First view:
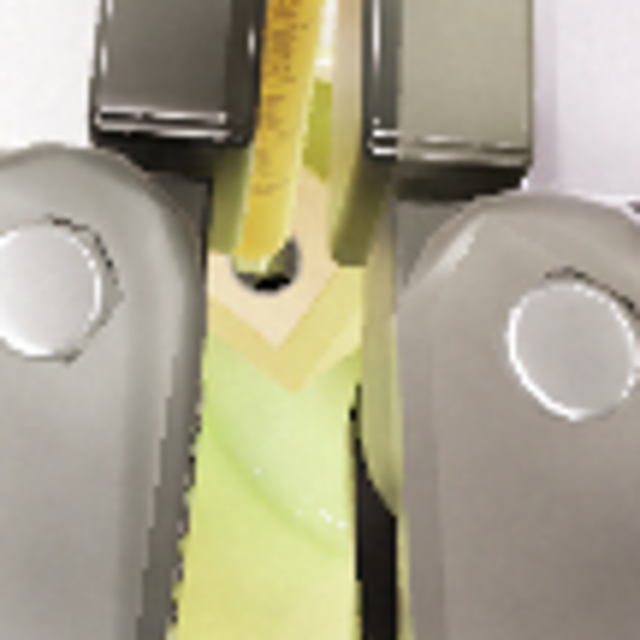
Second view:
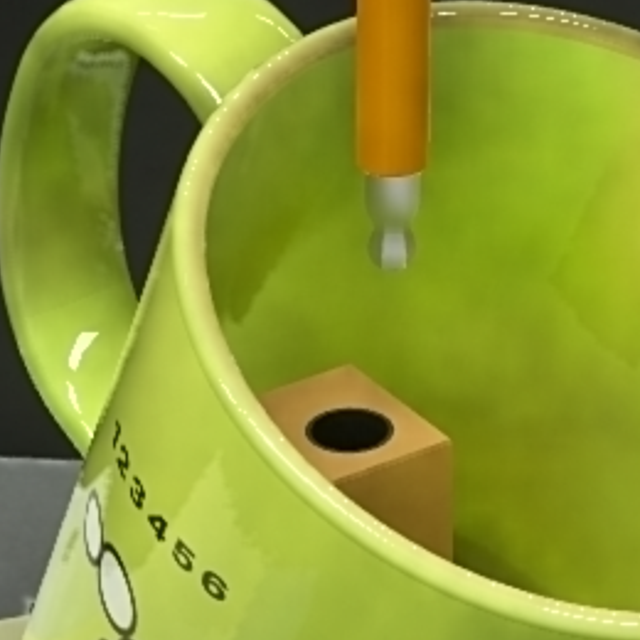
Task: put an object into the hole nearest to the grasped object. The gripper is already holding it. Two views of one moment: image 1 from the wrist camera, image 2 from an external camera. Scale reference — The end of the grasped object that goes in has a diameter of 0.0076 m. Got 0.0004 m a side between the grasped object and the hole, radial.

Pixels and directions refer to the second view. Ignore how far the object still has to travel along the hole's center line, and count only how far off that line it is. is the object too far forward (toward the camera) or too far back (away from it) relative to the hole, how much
too far forward, 2 mm
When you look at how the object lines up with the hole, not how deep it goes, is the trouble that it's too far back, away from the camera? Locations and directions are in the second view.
No
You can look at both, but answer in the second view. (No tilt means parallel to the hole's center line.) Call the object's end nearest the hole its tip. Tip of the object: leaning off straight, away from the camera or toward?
Toward
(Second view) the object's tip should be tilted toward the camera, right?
no
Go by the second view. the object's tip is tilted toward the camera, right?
yes
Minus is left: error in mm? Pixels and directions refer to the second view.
5 mm
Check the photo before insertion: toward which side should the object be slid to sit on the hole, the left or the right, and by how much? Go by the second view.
The left, 5 mm
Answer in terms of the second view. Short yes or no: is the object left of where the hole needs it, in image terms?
No
